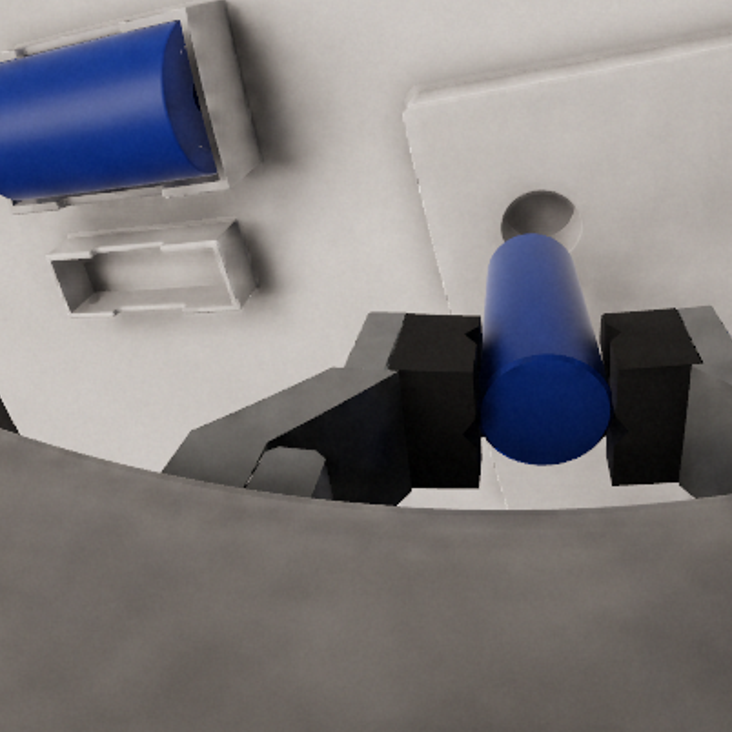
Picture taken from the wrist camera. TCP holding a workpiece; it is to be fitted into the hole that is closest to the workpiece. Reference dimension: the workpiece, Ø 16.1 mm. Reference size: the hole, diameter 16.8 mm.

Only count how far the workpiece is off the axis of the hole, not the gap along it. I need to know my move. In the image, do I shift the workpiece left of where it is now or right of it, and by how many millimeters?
Right of it, 2.9 mm
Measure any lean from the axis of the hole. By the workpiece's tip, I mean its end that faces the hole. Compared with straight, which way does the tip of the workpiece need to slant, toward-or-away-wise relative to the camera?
Toward the camera
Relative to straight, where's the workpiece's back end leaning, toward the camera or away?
It's leaning toward the camera.
